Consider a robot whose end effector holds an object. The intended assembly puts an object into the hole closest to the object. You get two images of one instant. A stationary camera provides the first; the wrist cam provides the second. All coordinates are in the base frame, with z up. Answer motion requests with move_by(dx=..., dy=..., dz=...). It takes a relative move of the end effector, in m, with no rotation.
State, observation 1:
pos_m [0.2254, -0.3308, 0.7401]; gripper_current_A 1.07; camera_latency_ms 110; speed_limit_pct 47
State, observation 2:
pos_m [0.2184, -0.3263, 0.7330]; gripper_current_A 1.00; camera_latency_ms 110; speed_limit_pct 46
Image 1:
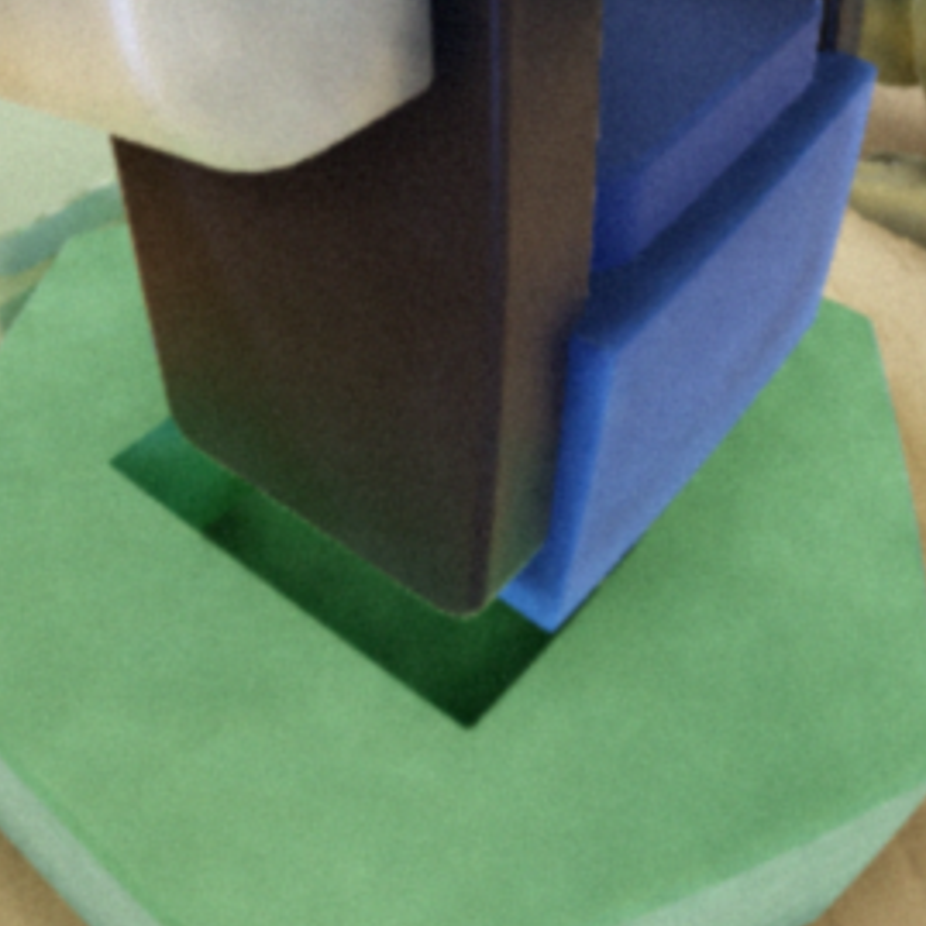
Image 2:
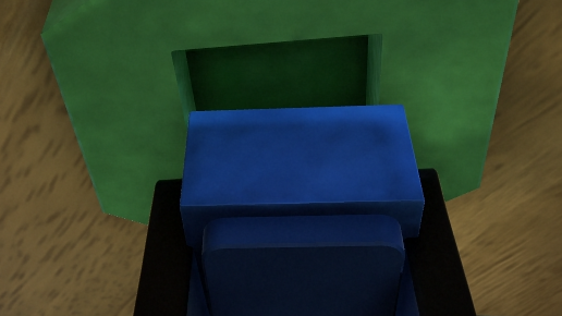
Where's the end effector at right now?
[0.2184, -0.3263, 0.7330]
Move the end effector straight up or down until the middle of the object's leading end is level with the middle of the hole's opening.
move_by(dx=0.0000, dy=0.0000, dz=-0.0107)
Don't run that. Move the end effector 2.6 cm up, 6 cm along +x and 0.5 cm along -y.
move_by(dx=0.0600, dy=-0.0050, dz=0.0260)
